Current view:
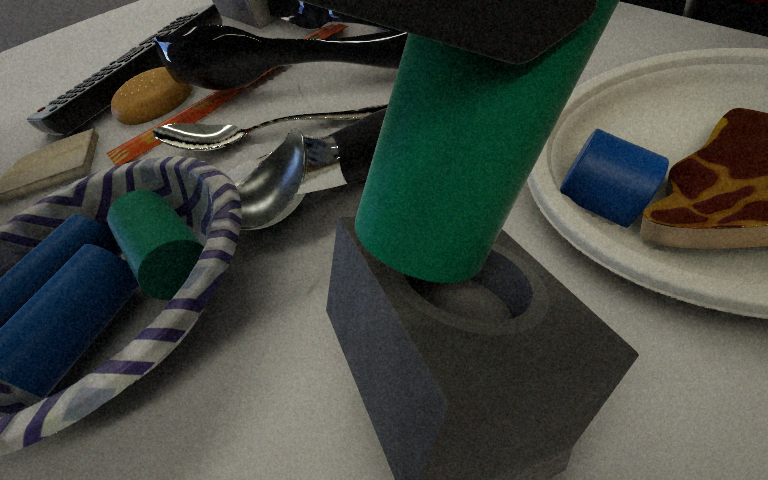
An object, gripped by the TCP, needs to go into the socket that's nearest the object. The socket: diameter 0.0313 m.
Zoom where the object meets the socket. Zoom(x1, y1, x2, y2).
zoom(250, 0, 630, 380)
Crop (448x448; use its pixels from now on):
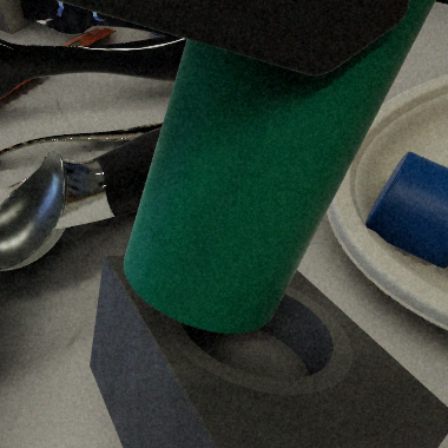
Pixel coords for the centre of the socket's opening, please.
[255, 323]
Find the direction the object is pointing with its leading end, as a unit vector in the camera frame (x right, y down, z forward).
[-0.27, 0.80, 0.53]
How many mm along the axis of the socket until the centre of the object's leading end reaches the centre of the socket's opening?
8.2 mm
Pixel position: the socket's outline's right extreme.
[333, 347]
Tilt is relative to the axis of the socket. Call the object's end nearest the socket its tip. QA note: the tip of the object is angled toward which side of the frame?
Left
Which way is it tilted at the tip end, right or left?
left
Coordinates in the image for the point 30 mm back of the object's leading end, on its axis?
[260, 126]
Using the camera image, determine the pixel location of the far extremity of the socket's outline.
[263, 285]
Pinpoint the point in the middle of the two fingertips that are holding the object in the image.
[290, 25]
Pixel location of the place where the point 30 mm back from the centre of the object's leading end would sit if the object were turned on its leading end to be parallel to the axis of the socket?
[240, 121]
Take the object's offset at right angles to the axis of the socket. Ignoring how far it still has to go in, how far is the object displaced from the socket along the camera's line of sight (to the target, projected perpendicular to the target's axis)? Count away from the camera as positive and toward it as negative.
-4.8 mm
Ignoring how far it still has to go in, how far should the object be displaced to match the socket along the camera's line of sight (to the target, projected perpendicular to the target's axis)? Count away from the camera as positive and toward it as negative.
+4.8 mm
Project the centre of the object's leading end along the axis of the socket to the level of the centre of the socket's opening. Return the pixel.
[190, 317]
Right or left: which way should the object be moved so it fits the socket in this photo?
right
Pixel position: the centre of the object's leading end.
[199, 282]
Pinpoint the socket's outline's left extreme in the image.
[180, 300]
